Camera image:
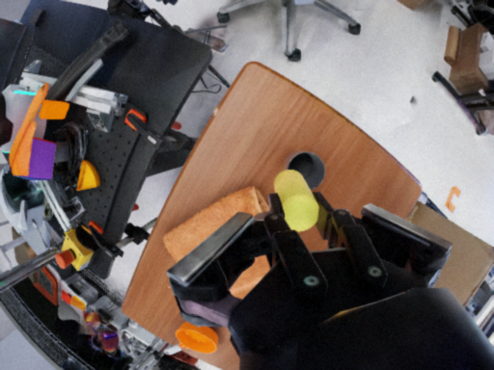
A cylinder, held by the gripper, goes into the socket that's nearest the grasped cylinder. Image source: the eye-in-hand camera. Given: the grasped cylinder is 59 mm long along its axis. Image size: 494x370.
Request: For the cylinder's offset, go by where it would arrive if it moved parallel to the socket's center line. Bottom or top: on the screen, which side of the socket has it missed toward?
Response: bottom

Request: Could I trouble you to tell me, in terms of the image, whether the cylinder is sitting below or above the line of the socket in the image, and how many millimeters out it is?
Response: Below, 8 mm

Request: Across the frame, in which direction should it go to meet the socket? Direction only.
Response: right

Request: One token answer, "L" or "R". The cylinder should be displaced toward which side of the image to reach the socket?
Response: R

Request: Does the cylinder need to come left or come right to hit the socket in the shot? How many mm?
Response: Right, 21 mm

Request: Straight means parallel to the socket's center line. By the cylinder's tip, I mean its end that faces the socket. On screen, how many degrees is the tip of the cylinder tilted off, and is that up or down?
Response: 10°, up

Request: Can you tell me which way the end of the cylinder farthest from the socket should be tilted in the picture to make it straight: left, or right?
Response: Left

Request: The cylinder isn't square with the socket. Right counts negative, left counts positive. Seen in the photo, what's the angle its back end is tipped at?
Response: -4°
